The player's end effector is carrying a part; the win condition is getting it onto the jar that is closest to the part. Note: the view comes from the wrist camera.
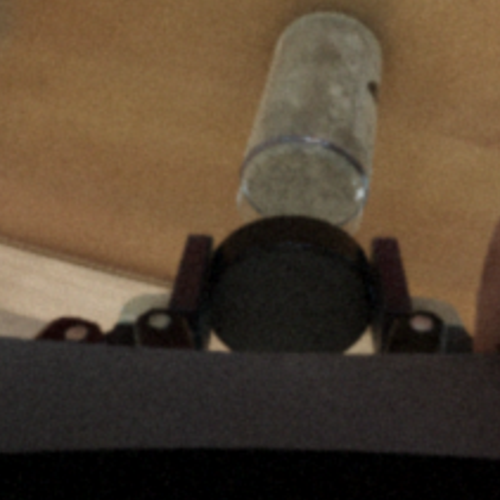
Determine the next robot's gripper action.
Tilt the part's tail end 7.6 degrees left and 12.8 degrees farther from the camera, pivoting on its leading end. Shift the part 1.2 mm left and 13.1 mm farther from the camera. Then guide it straight on.
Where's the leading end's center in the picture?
[289, 280]
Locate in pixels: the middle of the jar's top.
[298, 211]
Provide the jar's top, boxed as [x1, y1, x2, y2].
[236, 165, 361, 252]
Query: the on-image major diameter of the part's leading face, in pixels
163 px
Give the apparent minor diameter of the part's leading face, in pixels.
123 px
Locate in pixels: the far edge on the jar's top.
[291, 251]
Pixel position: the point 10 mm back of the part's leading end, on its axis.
[289, 305]
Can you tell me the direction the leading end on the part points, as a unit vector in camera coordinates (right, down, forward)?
[-0.02, -0.49, 0.87]
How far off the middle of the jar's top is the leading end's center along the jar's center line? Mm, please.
37.6 mm
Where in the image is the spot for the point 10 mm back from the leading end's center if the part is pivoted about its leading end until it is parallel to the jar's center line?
[283, 309]
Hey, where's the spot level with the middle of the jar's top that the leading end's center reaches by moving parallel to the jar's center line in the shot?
[308, 184]
